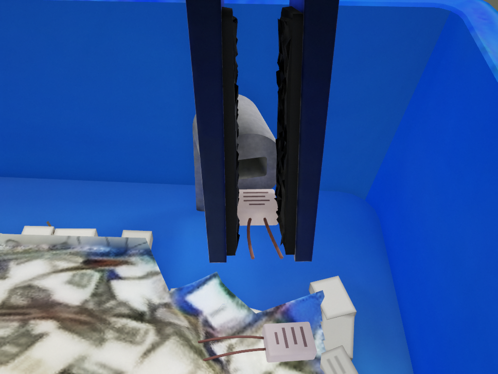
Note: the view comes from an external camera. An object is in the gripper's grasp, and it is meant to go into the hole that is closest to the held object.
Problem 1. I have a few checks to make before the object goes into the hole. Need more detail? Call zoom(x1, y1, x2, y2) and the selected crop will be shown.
zoom(130, 100, 350, 320)
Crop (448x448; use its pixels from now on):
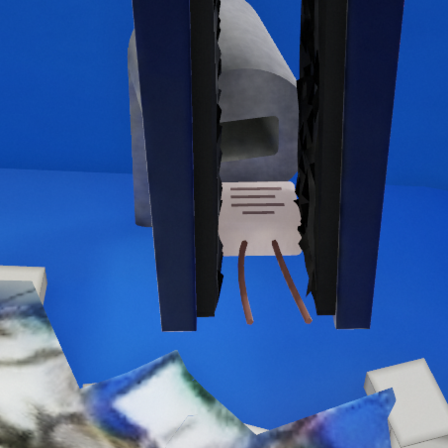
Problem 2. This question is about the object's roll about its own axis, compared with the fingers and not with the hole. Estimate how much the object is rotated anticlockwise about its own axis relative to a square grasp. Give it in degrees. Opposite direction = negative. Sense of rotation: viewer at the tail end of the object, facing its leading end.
0.1
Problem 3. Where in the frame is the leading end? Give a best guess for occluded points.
(255, 196)
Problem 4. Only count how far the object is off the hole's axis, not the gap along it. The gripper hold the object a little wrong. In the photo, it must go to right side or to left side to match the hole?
Right side
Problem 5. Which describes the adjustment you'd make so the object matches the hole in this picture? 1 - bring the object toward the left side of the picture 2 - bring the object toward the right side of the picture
2
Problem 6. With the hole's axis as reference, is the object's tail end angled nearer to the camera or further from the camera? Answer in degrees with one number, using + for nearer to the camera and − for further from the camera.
16.8
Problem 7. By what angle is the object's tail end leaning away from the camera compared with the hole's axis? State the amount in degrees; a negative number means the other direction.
-16.8
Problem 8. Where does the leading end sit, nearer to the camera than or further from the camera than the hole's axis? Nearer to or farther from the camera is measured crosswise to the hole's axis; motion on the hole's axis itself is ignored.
further
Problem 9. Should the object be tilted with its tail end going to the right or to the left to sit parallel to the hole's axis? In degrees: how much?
right, 6.4°
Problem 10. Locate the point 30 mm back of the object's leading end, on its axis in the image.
(265, 299)
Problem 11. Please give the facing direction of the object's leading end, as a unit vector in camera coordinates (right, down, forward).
[-0.02, -0.35, 0.93]
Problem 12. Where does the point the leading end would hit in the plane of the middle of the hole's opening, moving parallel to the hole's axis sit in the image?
(235, 150)
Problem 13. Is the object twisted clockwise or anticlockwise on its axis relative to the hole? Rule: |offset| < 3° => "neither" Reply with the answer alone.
neither
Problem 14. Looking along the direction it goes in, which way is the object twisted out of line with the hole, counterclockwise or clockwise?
It's twisted 1.9° clockwise out of line.
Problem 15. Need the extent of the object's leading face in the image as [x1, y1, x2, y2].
[216, 180, 294, 212]
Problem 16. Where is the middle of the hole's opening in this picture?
(236, 140)
